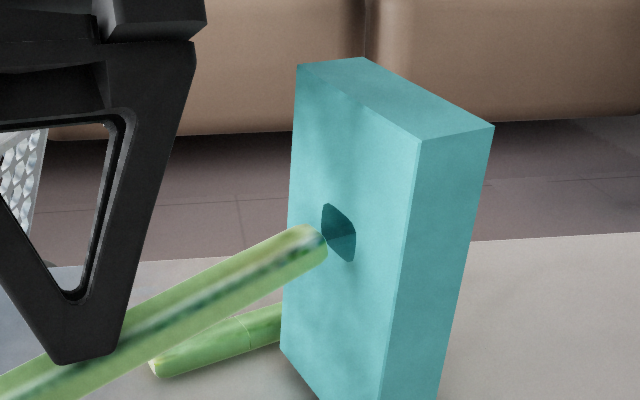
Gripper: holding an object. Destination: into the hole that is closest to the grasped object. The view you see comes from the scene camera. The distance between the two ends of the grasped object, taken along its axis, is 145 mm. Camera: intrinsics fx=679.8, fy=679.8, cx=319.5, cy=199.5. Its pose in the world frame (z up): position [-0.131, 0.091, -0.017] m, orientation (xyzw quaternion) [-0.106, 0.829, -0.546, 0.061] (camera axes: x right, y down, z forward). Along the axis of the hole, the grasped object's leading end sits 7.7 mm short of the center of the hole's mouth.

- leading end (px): (318, 238)
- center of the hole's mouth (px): (337, 232)
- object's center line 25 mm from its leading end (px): (245, 277)
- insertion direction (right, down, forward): [0.85, -0.20, 0.49]
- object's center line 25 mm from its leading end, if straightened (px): (242, 258)
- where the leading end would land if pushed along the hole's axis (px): (340, 232)
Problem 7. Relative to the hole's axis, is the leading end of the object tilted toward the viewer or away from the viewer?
toward
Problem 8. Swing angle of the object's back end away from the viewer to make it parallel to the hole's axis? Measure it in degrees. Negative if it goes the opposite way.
-8
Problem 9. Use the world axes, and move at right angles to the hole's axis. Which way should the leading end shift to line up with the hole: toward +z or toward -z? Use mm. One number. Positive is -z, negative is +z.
0.4
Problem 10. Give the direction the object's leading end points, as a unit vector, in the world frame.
[-0.68, -0.69, 0.25]
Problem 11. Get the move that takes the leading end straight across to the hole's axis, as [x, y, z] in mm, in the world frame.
[1.0, -1.0, -0.4]
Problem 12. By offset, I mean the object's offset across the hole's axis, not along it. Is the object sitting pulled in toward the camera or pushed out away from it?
Pulled in toward the camera, 1.5 mm.
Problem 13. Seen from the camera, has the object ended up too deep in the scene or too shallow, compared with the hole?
Too shallow
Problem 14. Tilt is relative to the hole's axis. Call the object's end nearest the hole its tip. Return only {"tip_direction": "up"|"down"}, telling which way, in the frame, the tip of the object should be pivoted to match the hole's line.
{"tip_direction": "down"}
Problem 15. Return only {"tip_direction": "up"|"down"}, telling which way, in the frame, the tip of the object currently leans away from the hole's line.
{"tip_direction": "up"}
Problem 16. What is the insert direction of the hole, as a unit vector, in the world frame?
[-0.70, -0.72, 0.00]
